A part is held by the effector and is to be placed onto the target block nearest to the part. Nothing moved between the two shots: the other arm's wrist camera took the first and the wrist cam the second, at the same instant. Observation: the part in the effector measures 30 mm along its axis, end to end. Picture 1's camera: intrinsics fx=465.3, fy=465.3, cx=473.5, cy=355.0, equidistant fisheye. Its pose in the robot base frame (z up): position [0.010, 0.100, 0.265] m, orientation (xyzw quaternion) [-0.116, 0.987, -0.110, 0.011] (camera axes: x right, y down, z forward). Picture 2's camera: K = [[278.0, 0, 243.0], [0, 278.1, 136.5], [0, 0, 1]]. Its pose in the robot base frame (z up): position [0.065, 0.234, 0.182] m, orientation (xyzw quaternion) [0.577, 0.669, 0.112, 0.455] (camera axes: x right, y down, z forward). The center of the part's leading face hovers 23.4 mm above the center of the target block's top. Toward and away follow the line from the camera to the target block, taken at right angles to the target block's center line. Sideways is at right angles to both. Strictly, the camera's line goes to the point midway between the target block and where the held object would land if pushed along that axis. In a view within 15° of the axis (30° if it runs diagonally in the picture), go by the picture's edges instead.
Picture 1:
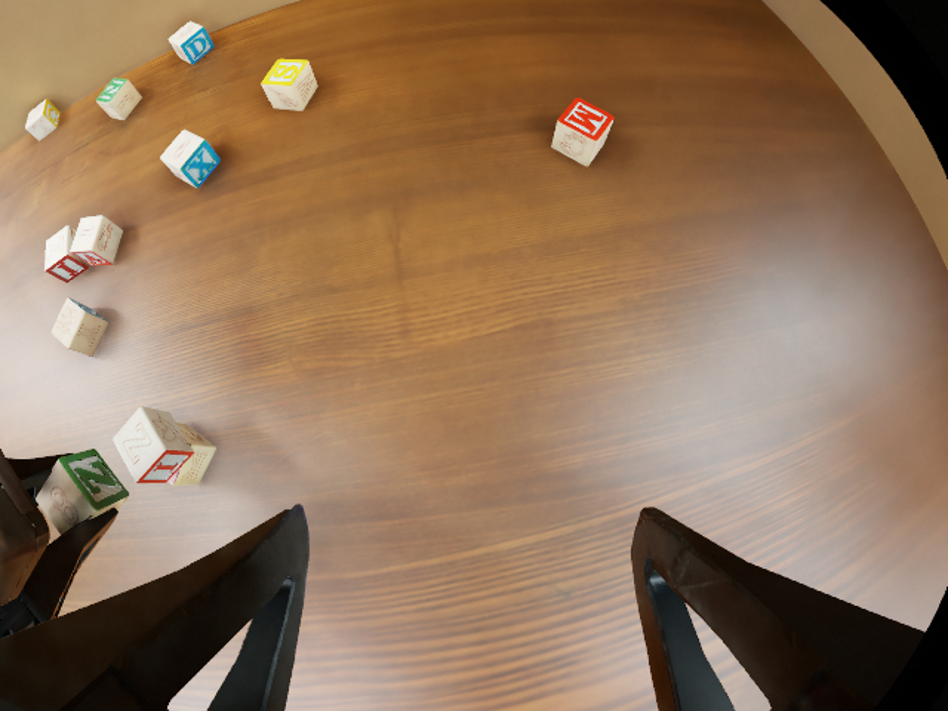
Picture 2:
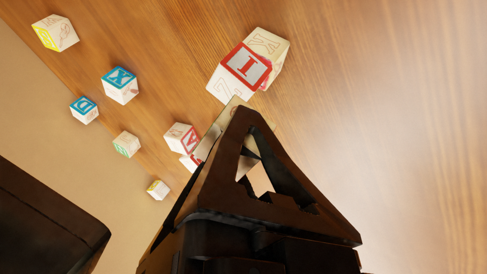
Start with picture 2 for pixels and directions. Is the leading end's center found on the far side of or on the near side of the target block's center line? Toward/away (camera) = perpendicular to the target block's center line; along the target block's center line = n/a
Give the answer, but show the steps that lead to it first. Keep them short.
Picture 2: leading end at [244, 123], target block at [228, 90]
Picture 1: leading end at [99, 489], target block at [137, 444]
Let g be the gap along the axis, d the offset away from picture 2's camera, and s the offset to the right in picture 2
s ≈ 21.5 mm
In picture 2 it looks 8.5 mm out along the axis: 0.77 g + 0.64 d - 0.05 s = 8.5
In picture 1 it looks 24.5 mm across the axis (down is positive): -0.74 d + 0.68 s = 24.5
Solving: g = 23.5 mm, d = -13.4 mm
Answer: Near side
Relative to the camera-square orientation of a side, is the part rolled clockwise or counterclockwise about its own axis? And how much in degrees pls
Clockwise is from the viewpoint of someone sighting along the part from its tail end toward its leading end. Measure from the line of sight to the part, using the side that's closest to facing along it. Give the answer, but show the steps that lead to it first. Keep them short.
Across its leading end, its midline runs from [223, 109] to [263, 138]
Square to the camera, that would run from [222, 111] to [265, 136]
So it's rolled about 7° clockwise
Answer: Clockwise, 7 degrees
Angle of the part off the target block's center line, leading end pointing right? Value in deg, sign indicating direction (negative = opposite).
-3
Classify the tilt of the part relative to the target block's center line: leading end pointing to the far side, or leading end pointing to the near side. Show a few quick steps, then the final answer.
If it were straight, the part would be seen about 54° from end-on
It's seen about 40° from end-on
Its tail end leans 54 - 40 = 14° to the near side, so its leading end points to the far side
Answer: Far side
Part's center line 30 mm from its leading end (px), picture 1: [63, 504]
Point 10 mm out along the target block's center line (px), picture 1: [125, 443]
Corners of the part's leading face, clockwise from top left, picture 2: [235, 92], [277, 123], [251, 151], [213, 123]
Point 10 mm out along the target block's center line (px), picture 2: [220, 99]
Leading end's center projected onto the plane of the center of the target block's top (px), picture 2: [261, 100]
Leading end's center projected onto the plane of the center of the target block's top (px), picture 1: [127, 488]
